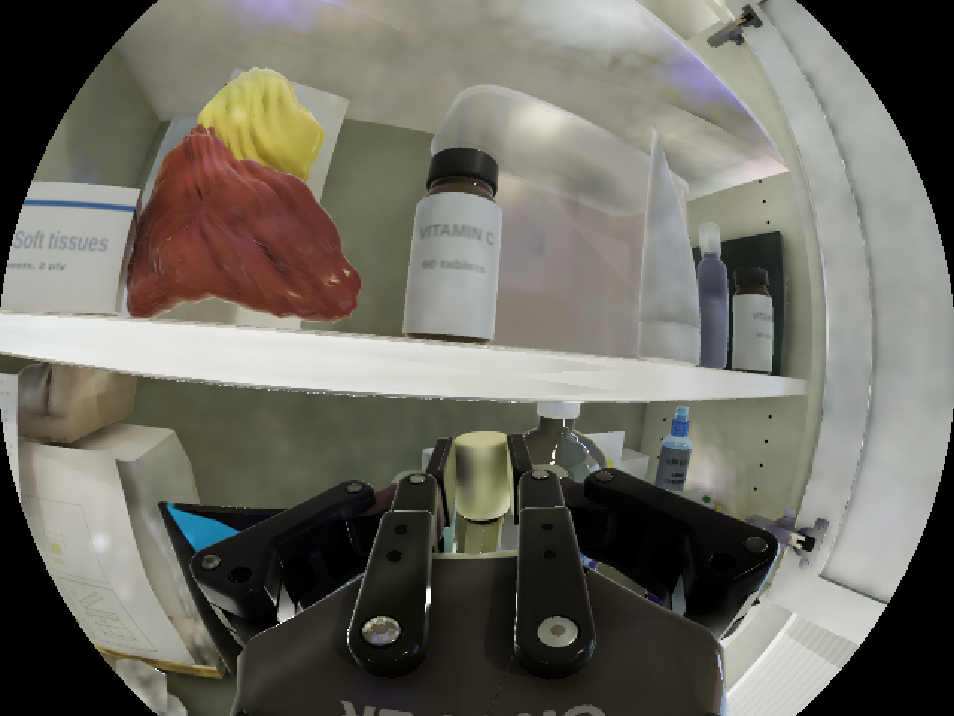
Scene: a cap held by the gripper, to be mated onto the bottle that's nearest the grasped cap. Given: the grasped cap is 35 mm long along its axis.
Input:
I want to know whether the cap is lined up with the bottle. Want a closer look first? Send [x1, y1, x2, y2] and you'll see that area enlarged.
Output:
[410, 420, 560, 570]
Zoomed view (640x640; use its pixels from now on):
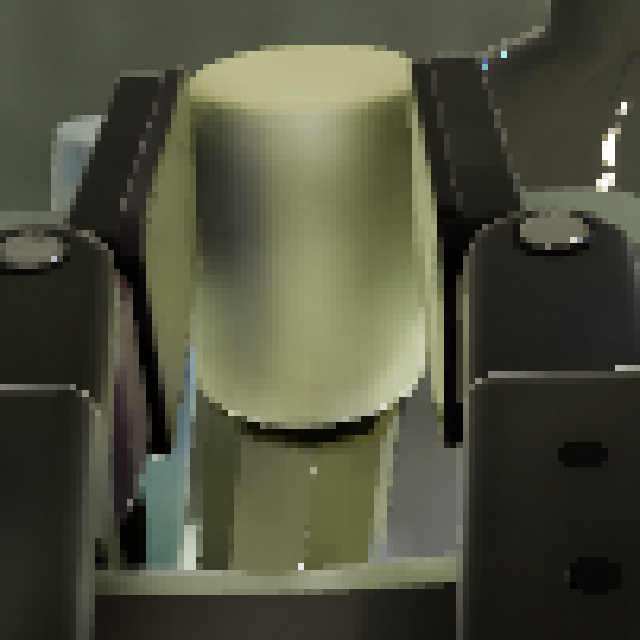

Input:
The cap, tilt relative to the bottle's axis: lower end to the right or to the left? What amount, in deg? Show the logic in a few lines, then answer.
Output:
Lower end at [311, 375]
30 mm back along its center line: [300, 117]
If it were straight, that would be at [336, 116]
The difference has a component of 35.7 px to the left
At about 9.67 px/mm, that's 35.7 / 9.67 = 3.7 mm
Its top leans asin(3.7 / 30) = 7° that way, so its lower end points to the right
Final answer: Right, 7 deg

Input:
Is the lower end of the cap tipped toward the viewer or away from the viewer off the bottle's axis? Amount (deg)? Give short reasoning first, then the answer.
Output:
If it were straight, the cap would be seen about 63° from end-on
It's seen about 62° from end-on
Its top leans 63 - 62 = 1° toward the viewer, so its lower end points away from the viewer
Final answer: Away, 1 deg

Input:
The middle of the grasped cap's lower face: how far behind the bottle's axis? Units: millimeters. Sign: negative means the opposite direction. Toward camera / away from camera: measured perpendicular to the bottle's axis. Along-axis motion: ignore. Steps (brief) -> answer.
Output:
Lower end at [311, 375], bottle at [305, 405]
Gap along the axis ≈ 2.8 mm
Pushed straight on, it lands at [309, 396]
Its miss has a component of 8.4 px away from the viewer
Scale that way ≈ 4.15 px/mm
Offset = 8.4 / 4.15 = 2.0 mm
Final answer: 2.0
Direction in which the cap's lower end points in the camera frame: [0.04, 1.00, 0.04]
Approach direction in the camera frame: [-0.08, 1.00, 0.01]
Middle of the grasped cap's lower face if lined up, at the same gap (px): [307, 382]
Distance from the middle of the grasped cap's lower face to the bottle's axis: 2.0 mm
